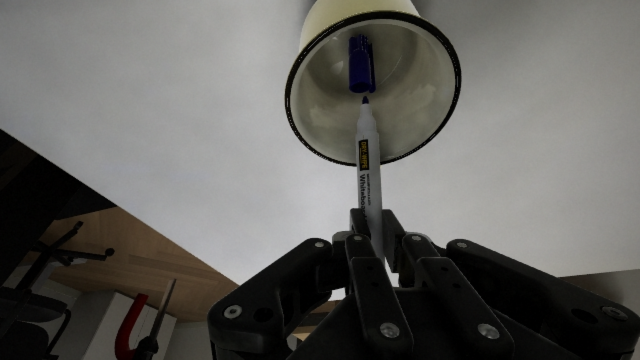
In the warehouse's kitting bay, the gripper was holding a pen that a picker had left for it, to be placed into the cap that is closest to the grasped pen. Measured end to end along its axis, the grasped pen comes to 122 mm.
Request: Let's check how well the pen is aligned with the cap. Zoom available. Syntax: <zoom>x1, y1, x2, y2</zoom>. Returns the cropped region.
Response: <zoom>300, 40, 400, 140</zoom>
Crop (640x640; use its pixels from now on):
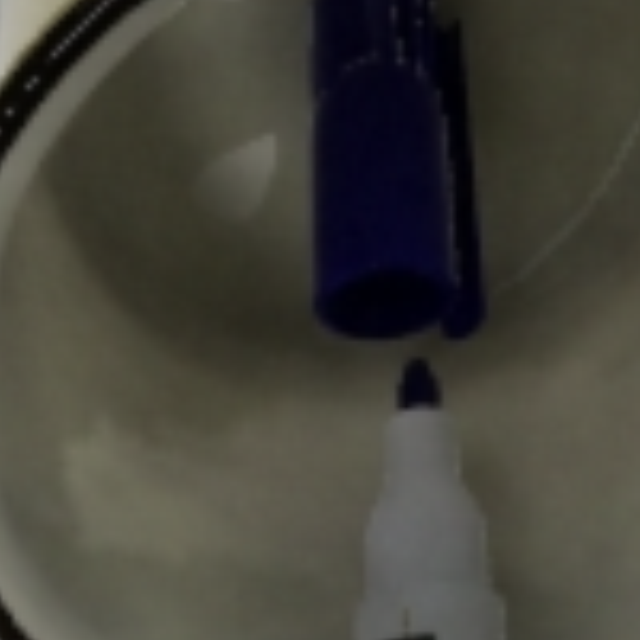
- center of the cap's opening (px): [385, 304]
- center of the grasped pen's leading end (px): [417, 359]
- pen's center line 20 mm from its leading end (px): [425, 532]
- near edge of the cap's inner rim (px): [383, 270]
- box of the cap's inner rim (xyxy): [324, 269, 446, 336]
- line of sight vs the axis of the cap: 59.0°
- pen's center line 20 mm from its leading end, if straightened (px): [425, 532]
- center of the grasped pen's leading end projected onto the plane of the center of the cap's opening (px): [413, 291]
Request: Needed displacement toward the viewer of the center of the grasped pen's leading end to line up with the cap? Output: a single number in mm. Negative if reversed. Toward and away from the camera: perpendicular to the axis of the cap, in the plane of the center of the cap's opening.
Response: -1.9
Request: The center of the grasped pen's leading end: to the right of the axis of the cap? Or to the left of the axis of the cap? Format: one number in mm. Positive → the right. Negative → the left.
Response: +3.1
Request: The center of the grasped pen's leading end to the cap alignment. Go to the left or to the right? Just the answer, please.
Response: left
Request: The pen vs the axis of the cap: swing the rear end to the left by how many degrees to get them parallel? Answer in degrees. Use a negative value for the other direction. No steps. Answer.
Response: -0.2
